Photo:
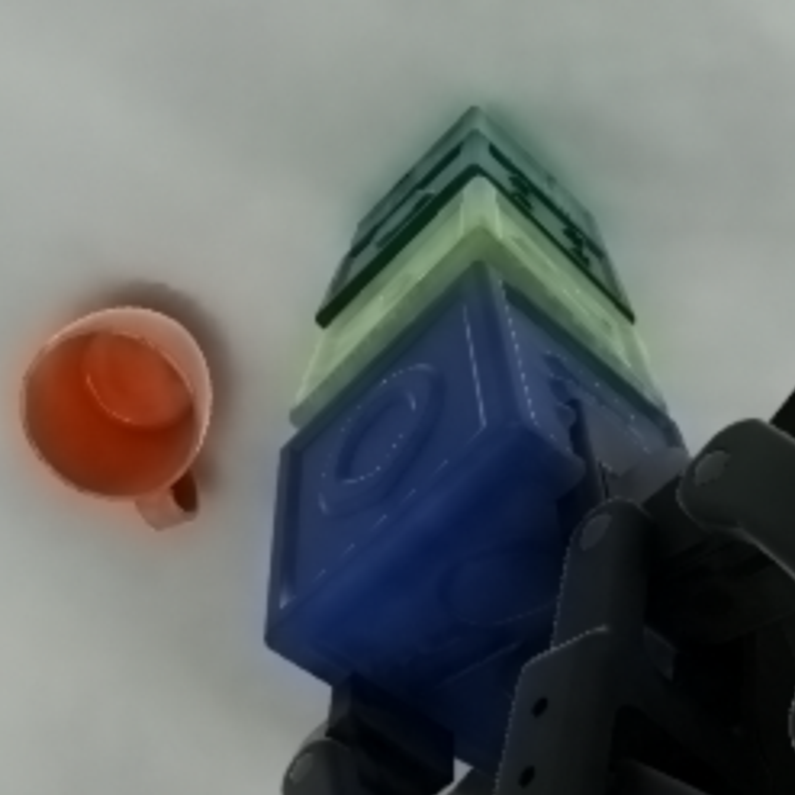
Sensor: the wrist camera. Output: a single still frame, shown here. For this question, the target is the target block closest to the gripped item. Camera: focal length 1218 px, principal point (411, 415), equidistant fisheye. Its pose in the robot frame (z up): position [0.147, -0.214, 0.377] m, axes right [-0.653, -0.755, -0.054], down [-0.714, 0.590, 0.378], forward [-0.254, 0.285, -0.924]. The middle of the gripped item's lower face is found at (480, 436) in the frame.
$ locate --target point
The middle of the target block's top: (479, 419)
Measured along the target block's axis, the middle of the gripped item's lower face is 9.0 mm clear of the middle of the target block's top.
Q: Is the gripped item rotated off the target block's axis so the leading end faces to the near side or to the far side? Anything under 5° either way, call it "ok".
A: Near side
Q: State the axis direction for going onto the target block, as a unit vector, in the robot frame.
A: [0.00, 0.00, -1.00]
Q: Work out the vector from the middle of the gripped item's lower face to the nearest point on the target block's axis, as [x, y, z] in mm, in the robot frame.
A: [-0.1, 0.4, 0.0]
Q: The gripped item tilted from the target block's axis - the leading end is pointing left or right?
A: Left
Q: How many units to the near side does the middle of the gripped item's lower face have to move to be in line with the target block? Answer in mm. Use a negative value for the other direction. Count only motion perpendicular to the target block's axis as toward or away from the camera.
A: -0.3
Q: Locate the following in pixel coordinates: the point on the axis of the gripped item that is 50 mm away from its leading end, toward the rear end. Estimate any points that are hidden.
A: (509, 615)
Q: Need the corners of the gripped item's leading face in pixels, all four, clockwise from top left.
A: (276, 448), (479, 249), (679, 424), (480, 592)
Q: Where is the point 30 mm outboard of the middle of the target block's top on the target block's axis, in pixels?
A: (478, 487)
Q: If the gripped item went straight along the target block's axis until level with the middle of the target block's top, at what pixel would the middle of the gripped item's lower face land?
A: (480, 418)
